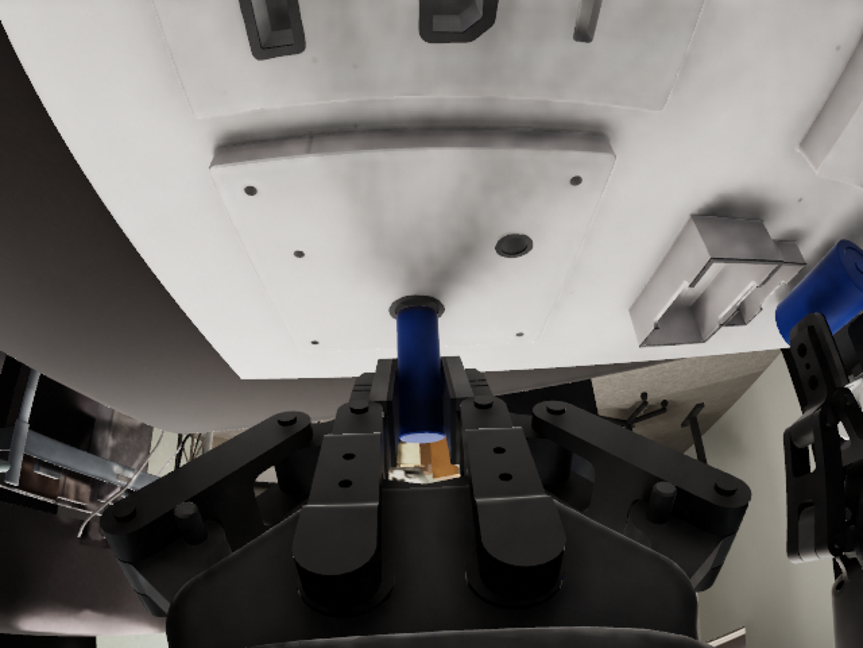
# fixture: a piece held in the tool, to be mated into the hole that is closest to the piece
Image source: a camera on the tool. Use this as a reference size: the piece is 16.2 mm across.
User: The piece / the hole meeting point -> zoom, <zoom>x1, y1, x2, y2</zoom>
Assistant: <zoom>280, 270, 490, 480</zoom>
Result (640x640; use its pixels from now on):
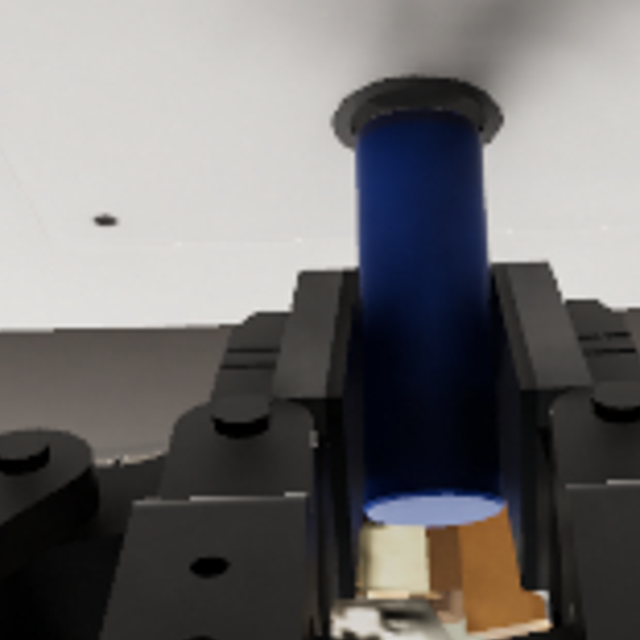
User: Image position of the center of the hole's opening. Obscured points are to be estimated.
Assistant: (417, 123)
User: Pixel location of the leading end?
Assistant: (418, 136)
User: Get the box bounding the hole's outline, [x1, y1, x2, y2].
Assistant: [349, 86, 485, 157]
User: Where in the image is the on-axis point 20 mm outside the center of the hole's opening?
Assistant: (424, 266)
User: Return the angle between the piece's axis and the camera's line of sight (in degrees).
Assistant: 61
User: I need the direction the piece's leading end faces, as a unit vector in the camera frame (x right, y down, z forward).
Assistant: [-0.05, -0.88, 0.47]
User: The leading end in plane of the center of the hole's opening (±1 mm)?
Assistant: yes
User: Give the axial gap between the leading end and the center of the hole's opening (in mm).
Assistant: 0
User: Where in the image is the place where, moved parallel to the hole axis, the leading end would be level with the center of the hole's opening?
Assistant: (418, 134)
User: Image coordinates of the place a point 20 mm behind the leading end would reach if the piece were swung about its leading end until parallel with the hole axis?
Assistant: (424, 278)
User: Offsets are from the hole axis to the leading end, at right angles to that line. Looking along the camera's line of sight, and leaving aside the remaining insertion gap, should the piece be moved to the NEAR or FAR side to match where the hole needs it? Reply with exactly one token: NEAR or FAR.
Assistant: NEAR
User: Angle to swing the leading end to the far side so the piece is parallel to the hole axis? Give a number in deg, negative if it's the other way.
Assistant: 2
